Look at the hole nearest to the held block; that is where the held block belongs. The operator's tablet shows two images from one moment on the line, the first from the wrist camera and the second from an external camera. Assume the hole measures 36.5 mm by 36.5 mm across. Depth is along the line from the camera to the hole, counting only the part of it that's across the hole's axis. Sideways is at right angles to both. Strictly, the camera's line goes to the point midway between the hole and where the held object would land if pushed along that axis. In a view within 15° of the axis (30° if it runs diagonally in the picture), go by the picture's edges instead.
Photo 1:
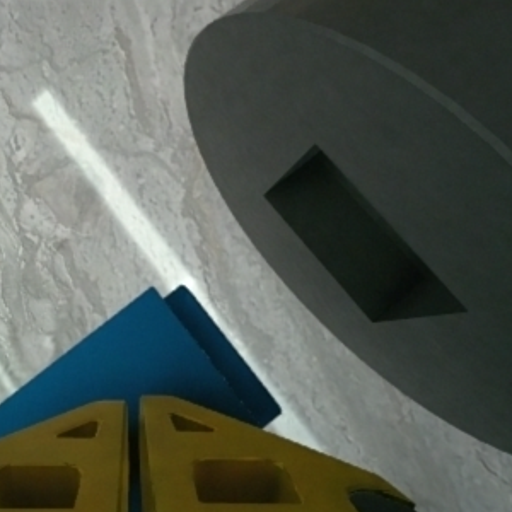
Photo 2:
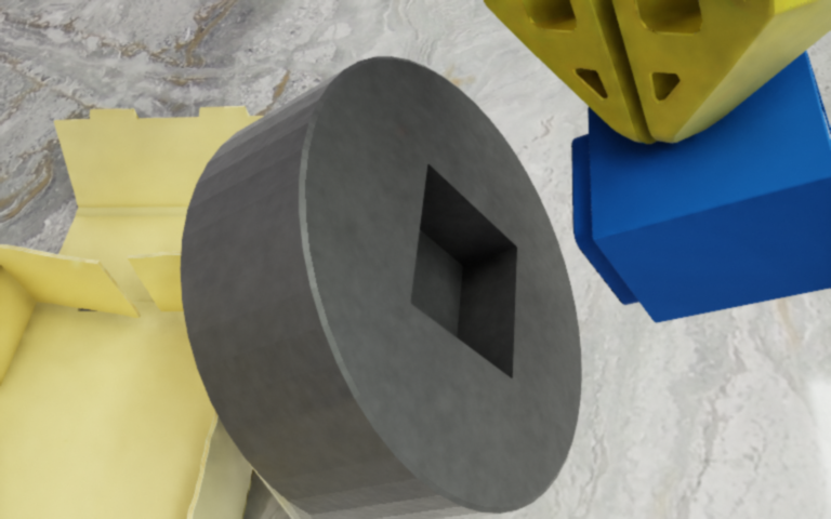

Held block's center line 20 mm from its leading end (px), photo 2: (701, 194)
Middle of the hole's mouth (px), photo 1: (347, 242)
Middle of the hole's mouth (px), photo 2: (470, 271)

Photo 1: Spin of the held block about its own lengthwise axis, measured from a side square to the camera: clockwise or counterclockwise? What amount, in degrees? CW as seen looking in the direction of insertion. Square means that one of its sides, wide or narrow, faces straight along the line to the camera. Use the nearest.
5 degrees clockwise

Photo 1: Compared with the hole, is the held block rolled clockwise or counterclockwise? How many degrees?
1 degree counterclockwise

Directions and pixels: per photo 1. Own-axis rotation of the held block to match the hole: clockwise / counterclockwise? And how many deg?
1 degree clockwise
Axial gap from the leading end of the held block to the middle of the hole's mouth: 32.2 mm
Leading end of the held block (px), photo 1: (225, 343)
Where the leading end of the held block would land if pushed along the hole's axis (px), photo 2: (466, 268)

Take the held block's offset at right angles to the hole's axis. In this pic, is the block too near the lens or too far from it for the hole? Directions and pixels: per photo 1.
Too near

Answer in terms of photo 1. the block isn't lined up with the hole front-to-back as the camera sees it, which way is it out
forward, toward the camera
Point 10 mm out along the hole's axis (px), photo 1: (310, 273)
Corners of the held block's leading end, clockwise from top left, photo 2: (570, 132), (620, 207), (626, 311), (572, 241)
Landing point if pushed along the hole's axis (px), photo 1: (349, 241)
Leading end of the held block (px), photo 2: (598, 222)
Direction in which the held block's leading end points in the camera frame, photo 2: [-0.83, 0.24, 0.50]

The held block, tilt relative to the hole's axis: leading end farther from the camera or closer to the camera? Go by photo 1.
Closer
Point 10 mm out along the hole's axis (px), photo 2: (508, 258)

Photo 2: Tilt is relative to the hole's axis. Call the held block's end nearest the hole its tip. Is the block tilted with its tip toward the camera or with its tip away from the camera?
It's tilted 4° with its tip toward the camera.
